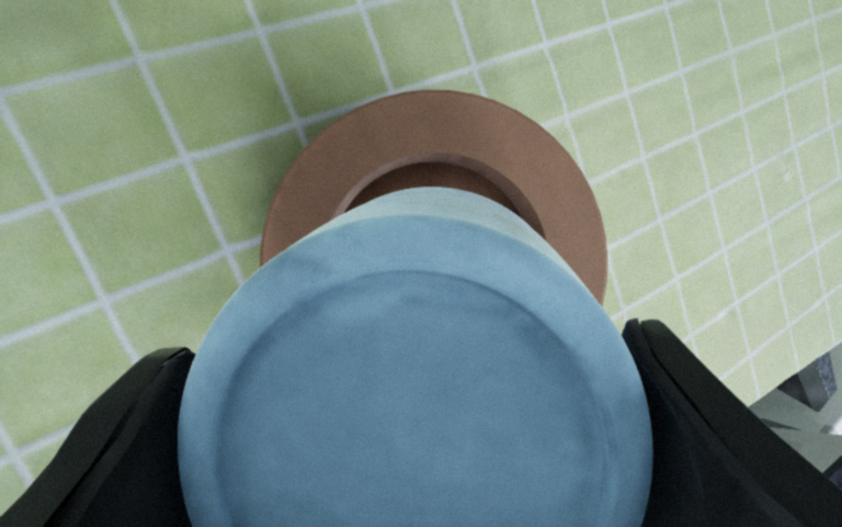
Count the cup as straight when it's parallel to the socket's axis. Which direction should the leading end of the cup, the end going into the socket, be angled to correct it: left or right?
left
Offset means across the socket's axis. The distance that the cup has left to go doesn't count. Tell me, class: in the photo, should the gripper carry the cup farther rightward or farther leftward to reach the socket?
It should carry it farther rightward.
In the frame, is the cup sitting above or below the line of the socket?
Below
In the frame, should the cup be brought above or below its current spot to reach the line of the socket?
Above
